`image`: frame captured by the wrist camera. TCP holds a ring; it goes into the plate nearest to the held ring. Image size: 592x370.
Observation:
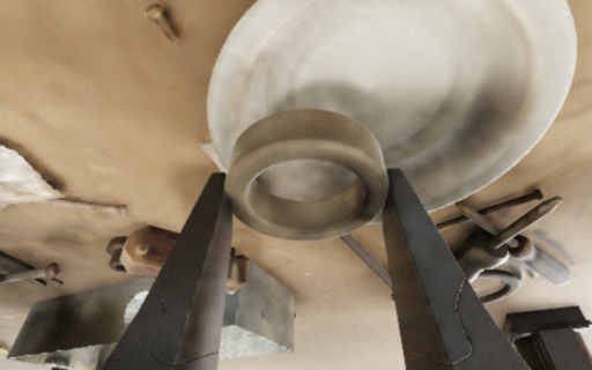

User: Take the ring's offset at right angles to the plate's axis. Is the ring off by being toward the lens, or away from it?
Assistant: Away from the lens, 5.0 mm.

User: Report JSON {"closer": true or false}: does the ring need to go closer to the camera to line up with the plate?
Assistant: {"closer": true}

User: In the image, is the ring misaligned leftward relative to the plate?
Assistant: Yes

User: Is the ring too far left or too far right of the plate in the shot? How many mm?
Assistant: Left, 23.8 mm
